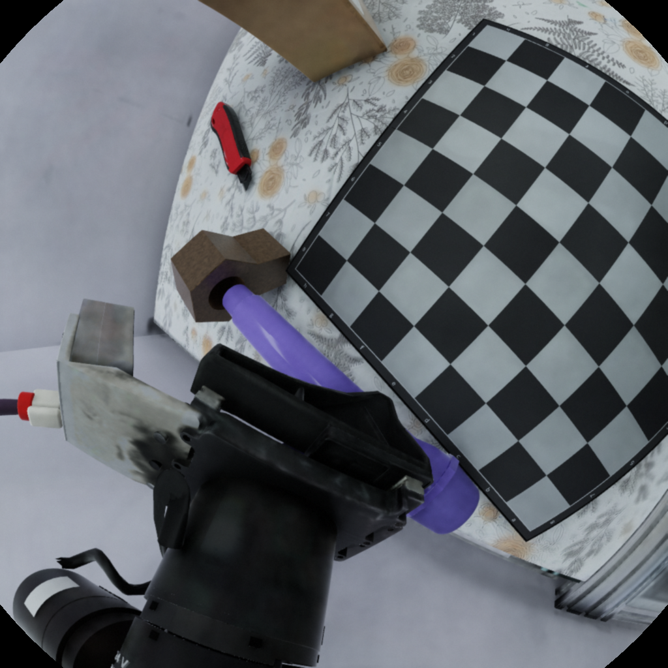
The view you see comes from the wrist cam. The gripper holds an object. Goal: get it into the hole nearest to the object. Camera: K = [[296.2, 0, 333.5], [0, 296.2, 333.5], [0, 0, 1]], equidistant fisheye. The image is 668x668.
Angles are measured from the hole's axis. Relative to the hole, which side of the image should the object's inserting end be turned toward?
Right
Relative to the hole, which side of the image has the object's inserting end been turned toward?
Left
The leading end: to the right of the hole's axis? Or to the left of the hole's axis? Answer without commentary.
right
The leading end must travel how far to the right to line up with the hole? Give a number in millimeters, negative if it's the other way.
-4
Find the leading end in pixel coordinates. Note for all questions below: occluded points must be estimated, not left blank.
(234, 296)
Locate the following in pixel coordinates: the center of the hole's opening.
(227, 293)
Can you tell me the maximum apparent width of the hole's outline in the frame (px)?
42 px
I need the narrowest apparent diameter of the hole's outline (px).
27 px
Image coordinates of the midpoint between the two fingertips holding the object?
(355, 409)
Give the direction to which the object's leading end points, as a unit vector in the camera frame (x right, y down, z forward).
[-0.70, -0.63, 0.35]
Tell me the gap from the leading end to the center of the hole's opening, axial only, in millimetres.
7 mm
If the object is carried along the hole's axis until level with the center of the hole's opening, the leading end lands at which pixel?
(230, 291)
